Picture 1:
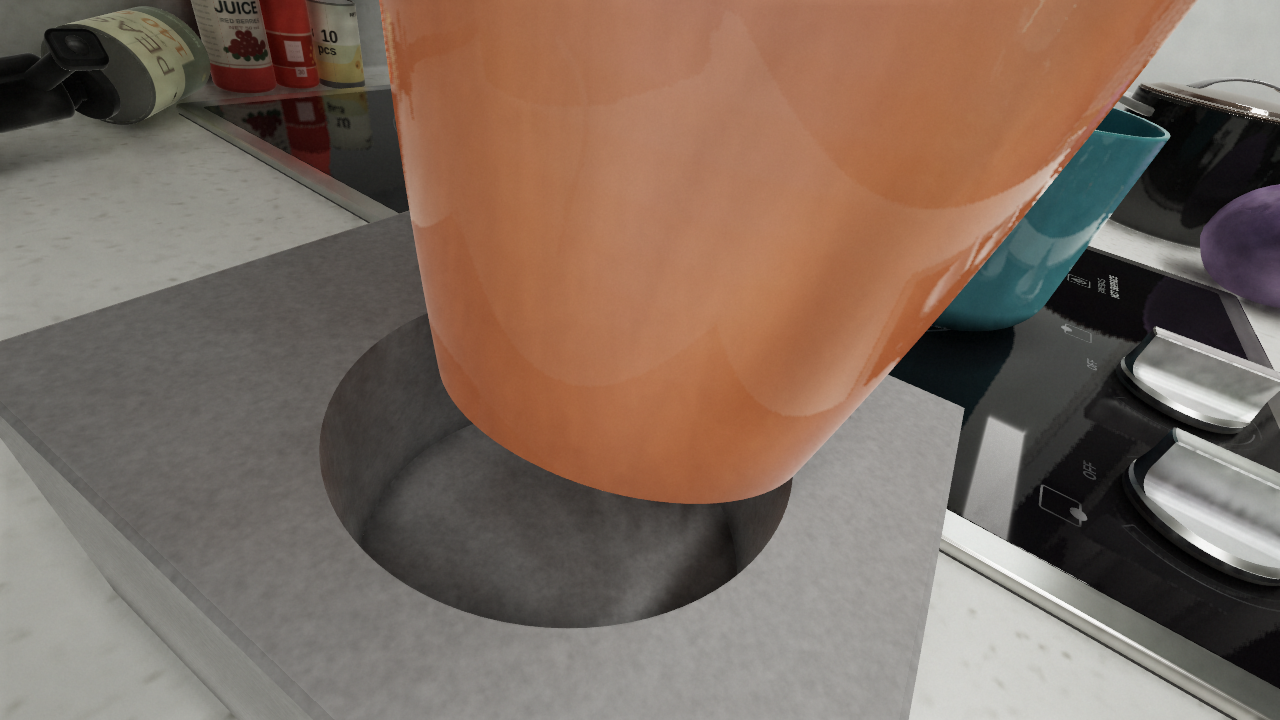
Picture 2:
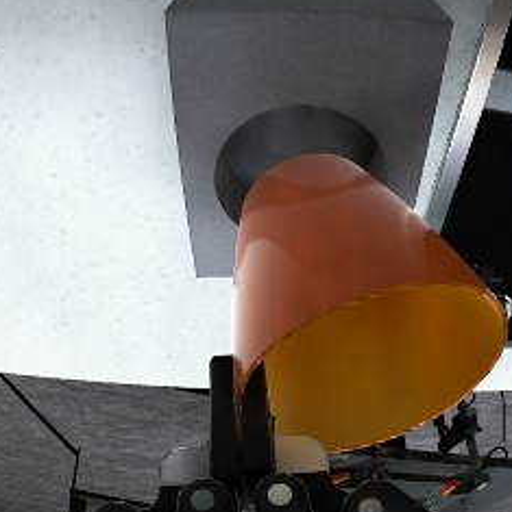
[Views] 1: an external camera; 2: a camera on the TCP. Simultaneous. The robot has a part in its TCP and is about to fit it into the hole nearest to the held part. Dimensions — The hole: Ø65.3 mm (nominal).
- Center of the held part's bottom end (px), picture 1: (629, 382)
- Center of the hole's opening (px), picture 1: (572, 407)
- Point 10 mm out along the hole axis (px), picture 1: (579, 353)
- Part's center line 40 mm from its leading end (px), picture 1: (721, 65)
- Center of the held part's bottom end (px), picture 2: (307, 209)
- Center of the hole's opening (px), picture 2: (301, 182)
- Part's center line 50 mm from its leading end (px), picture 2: (348, 307)
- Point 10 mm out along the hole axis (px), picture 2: (301, 198)
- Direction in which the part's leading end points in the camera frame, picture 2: [-0.29, -0.70, 0.65]
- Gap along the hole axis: 7 mm
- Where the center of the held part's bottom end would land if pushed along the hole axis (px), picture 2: (307, 197)
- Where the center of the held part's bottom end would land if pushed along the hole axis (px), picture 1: (621, 420)
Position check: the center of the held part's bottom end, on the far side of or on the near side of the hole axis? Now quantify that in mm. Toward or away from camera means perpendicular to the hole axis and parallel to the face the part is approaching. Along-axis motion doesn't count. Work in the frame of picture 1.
Near side, 1 mm
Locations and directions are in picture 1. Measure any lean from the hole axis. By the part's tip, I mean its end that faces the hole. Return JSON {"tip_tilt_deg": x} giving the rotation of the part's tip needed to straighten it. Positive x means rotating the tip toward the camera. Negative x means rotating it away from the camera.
{"tip_tilt_deg": -11}
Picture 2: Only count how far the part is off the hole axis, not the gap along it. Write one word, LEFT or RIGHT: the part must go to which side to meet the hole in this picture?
LEFT
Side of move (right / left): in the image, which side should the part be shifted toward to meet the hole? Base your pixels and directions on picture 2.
Left
